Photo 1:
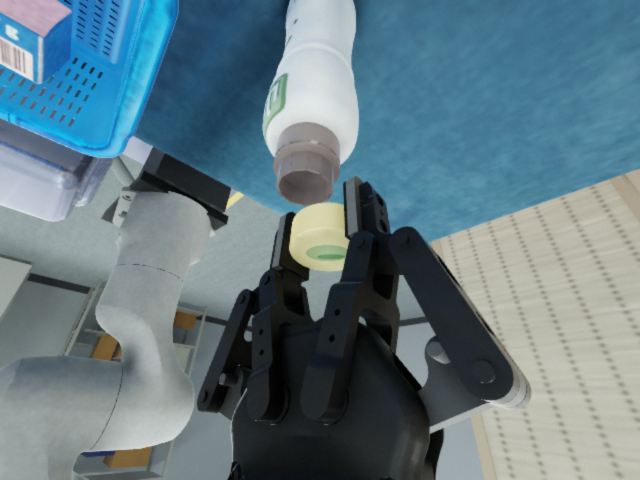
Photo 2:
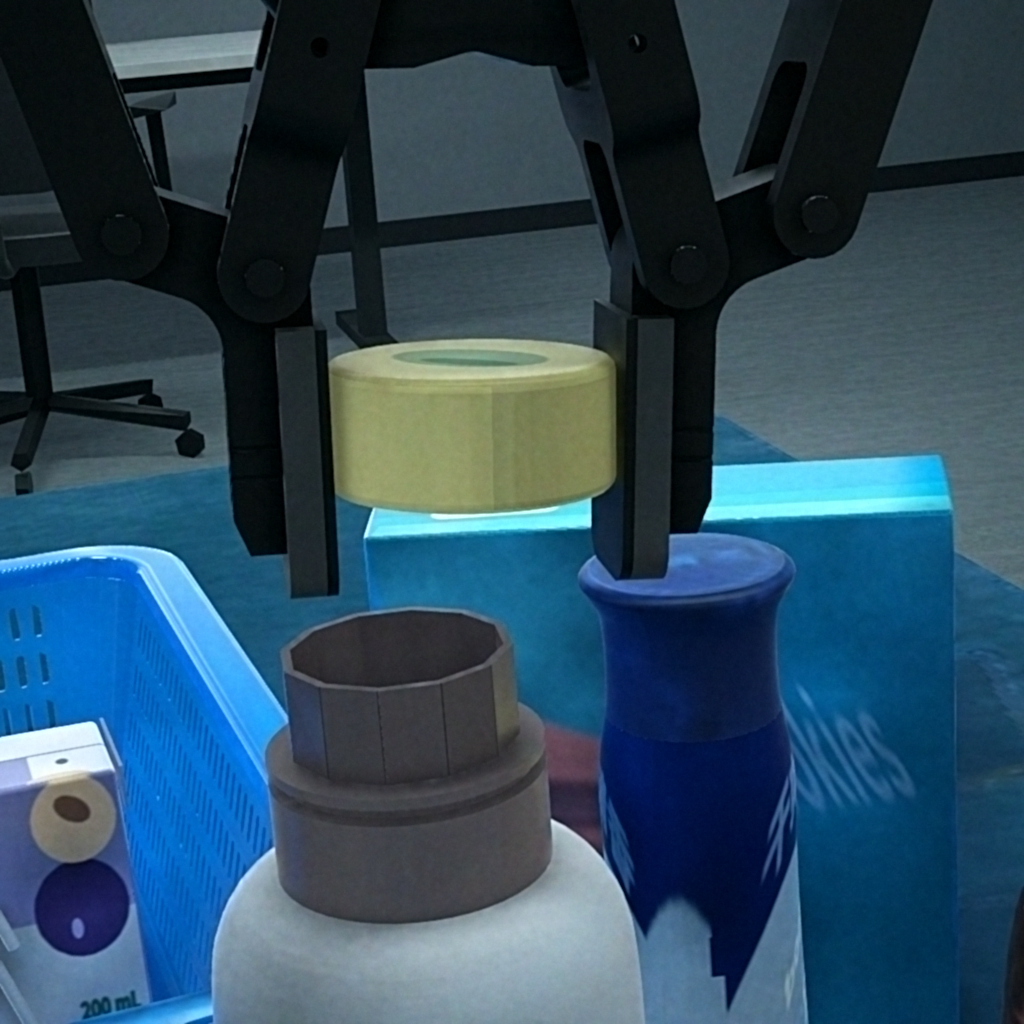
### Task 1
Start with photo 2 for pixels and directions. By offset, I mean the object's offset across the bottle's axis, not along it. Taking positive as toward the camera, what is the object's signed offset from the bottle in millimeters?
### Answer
+8 mm
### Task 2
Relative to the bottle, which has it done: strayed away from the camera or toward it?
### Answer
toward
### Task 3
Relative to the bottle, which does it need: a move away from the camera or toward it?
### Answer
away
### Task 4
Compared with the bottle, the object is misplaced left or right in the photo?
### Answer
Right
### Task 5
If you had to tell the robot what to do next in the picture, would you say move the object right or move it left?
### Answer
I'd say move it left.
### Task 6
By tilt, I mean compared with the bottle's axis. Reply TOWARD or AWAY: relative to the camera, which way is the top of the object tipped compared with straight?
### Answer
AWAY
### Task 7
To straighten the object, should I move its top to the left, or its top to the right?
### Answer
Top to the left
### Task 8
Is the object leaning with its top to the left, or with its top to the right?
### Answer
Top to the right
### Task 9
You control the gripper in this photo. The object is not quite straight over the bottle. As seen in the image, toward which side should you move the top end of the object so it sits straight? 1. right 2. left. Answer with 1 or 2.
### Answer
2
